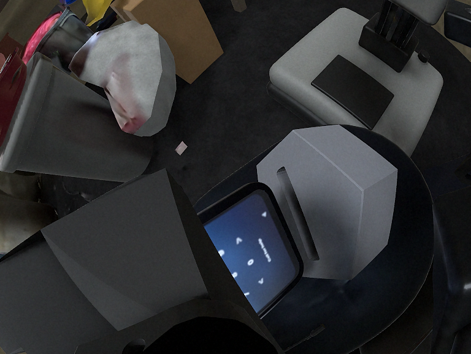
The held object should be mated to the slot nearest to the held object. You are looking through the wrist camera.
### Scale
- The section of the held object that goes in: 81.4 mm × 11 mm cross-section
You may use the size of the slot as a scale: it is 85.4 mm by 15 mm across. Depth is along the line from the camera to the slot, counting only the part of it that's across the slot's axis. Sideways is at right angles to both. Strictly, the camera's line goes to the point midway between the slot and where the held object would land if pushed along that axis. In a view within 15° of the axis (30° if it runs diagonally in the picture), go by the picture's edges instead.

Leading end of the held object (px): (285, 228)
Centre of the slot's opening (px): (297, 214)
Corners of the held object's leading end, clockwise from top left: (261, 186), (270, 184), (306, 265), (296, 263)
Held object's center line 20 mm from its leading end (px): (265, 246)
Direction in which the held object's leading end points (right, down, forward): [0.76, -0.43, 0.49]
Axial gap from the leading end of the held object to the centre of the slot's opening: 29.8 mm
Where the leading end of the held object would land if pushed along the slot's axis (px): (315, 214)
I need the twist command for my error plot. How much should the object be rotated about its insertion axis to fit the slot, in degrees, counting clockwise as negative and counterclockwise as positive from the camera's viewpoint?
15°
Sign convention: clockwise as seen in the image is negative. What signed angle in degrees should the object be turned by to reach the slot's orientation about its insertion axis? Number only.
15
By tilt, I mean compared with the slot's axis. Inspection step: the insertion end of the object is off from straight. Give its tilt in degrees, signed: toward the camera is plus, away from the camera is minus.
-2°
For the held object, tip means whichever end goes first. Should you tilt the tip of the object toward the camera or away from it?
toward
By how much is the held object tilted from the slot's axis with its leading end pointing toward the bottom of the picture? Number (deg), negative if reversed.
-15
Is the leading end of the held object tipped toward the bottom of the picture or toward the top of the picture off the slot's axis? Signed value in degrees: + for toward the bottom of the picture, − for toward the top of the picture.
-15
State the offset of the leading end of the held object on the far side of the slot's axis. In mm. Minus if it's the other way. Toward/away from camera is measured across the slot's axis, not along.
-20.7
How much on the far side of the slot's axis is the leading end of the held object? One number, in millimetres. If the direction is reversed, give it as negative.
-20.7
